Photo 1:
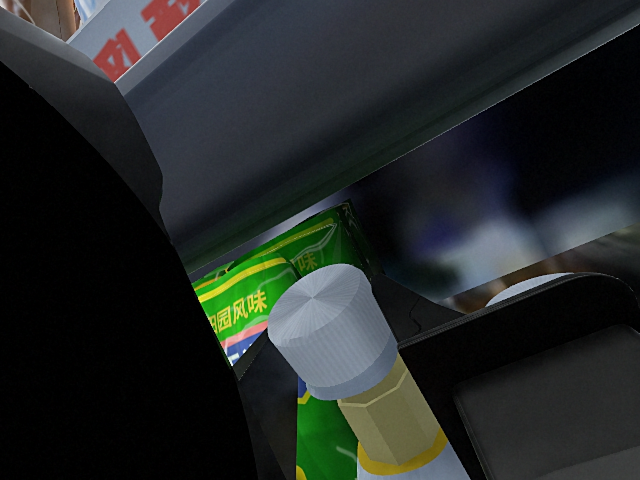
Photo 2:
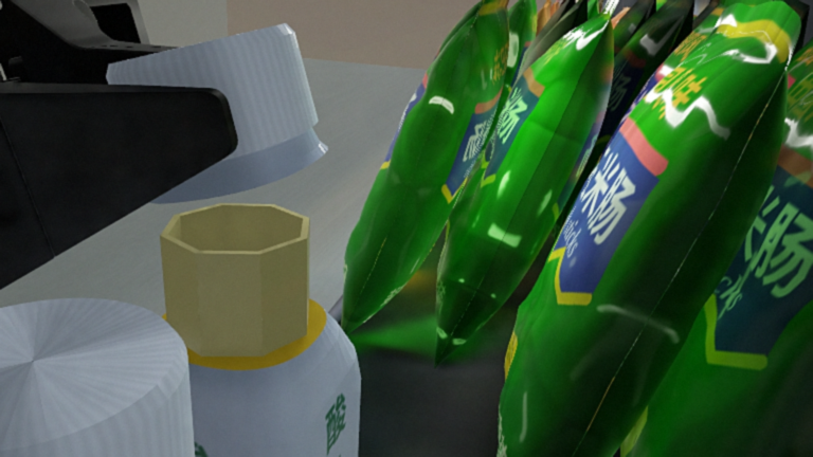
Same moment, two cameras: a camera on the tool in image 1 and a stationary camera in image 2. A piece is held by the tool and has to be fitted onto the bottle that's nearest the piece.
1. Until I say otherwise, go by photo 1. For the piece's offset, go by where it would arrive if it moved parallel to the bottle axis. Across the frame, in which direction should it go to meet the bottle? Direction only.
right

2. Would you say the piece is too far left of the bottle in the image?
Yes

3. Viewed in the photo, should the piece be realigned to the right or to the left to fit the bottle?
Right

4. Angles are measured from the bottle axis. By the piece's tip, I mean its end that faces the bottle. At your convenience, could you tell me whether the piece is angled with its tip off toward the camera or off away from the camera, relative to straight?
Away
